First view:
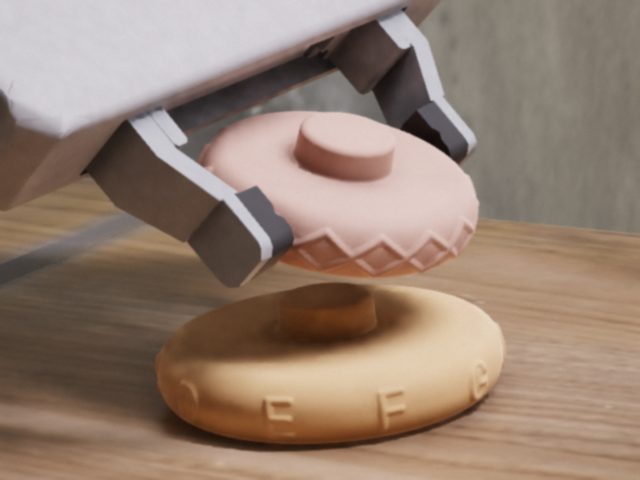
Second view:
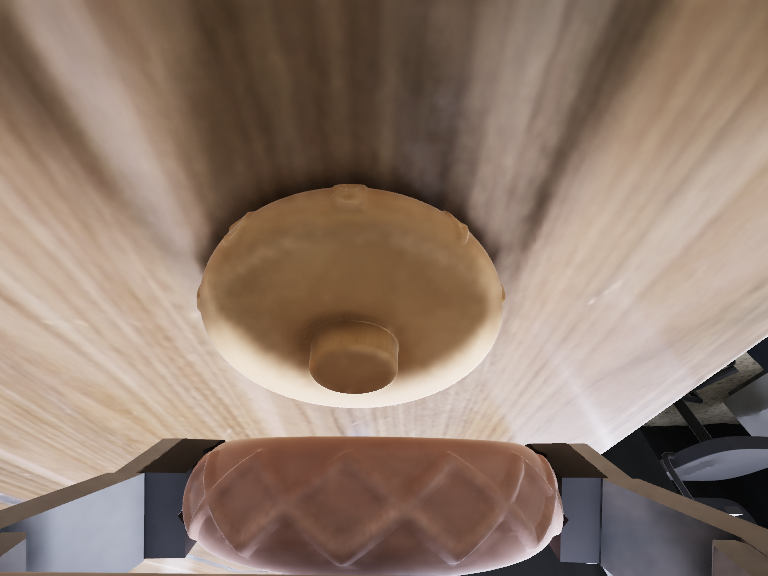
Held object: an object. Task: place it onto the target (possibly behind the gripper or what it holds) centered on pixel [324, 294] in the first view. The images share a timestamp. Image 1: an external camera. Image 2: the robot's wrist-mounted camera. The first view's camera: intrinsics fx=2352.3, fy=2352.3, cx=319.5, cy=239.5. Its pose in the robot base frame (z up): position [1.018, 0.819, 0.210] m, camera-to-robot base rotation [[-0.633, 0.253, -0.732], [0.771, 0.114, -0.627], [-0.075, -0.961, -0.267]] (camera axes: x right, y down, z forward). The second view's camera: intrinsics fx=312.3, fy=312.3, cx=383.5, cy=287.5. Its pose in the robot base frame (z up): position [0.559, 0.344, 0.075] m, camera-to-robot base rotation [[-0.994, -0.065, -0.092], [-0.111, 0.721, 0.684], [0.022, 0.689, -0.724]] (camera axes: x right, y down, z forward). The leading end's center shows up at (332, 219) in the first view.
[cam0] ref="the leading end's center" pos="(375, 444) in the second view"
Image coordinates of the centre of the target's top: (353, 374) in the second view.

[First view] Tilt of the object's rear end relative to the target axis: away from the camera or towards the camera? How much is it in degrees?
11.6° towards

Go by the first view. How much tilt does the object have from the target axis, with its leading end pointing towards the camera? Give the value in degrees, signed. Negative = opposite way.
-11.6

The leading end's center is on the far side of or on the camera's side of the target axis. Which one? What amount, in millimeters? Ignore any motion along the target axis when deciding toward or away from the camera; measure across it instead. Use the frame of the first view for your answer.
5.4 mm to the far side

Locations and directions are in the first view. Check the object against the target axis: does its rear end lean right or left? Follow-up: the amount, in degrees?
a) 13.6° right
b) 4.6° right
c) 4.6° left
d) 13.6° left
a
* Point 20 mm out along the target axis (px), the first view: (319, 223)
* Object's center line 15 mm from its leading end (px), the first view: (341, 169)
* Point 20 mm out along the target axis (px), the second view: (349, 447)
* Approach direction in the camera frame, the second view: [-0.02, -0.69, 0.72]
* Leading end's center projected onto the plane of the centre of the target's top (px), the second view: (375, 373)
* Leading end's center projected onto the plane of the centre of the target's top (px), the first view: (337, 288)
